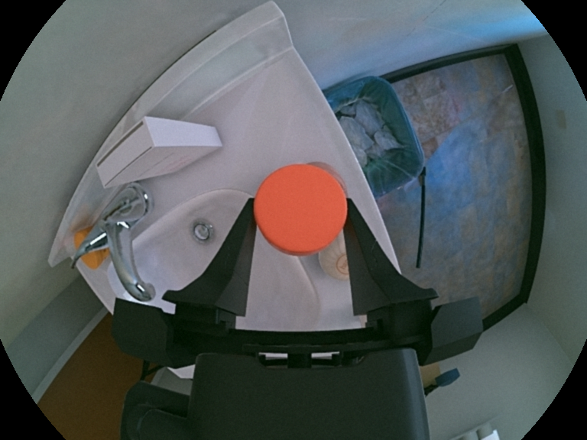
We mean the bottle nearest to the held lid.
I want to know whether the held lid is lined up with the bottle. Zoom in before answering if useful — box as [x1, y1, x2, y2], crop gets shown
[230, 110, 410, 290]
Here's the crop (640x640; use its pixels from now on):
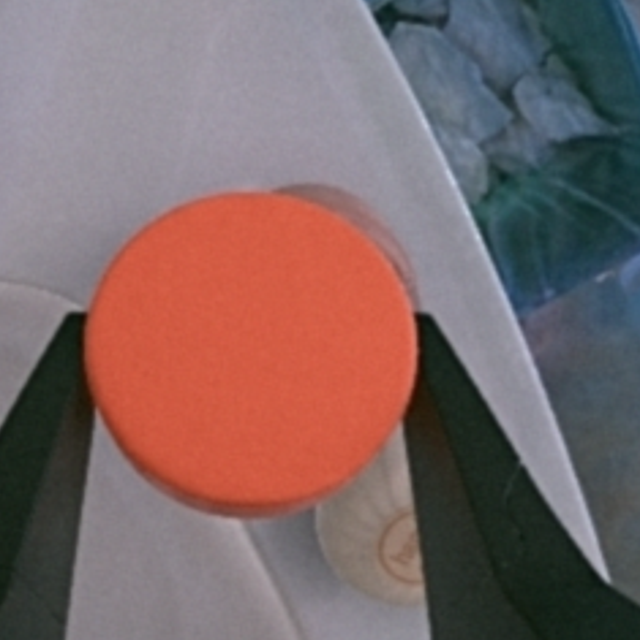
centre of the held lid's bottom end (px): [248, 367]
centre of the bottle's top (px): [313, 330]
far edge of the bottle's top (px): [306, 432]
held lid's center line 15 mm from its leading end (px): [251, 341]
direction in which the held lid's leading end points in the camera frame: [0.00, 0.27, 0.96]
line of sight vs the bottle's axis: 18°
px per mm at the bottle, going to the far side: 4.4
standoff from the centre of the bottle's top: 28.0 mm
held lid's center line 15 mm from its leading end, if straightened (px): [243, 399]
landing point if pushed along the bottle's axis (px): [256, 322]
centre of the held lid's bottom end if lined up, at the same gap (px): [316, 377]
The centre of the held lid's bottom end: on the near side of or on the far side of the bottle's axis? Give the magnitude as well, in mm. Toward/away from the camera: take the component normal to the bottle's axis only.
near side, 1.2 mm
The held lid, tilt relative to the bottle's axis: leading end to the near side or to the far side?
far side
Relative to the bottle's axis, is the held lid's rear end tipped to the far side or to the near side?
near side
